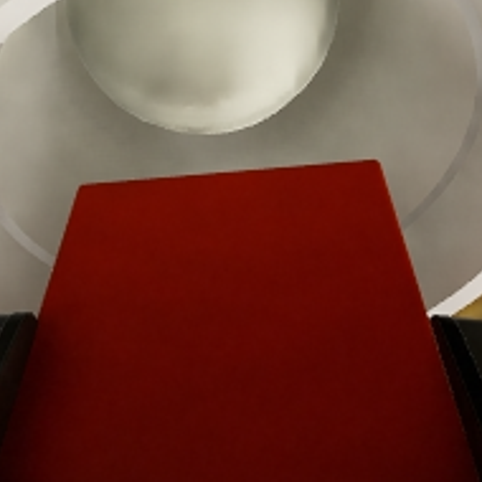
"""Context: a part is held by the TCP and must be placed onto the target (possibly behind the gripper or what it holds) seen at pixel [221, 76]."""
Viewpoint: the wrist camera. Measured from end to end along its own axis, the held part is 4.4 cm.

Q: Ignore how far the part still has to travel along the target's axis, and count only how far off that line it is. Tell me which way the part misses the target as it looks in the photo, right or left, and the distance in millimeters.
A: Left, 4 millimeters

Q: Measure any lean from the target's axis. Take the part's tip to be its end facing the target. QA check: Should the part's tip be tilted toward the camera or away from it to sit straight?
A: The tip should be tilted 3° toward the camera.

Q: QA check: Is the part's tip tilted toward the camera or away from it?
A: The tip is tilted 3° away from the camera.

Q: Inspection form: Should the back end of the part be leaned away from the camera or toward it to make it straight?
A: The back end should be leaned 3° away from the camera.

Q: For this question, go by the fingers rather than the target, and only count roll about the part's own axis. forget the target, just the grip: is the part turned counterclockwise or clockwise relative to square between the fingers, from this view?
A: counterclockwise

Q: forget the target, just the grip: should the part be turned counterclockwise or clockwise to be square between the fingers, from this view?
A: clockwise

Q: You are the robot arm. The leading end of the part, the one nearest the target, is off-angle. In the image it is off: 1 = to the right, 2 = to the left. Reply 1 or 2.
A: 1

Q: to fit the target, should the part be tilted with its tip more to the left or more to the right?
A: left

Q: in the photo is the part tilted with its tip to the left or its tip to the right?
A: right

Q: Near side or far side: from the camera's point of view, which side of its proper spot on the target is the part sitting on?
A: Far side

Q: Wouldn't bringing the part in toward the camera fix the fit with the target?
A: Yes
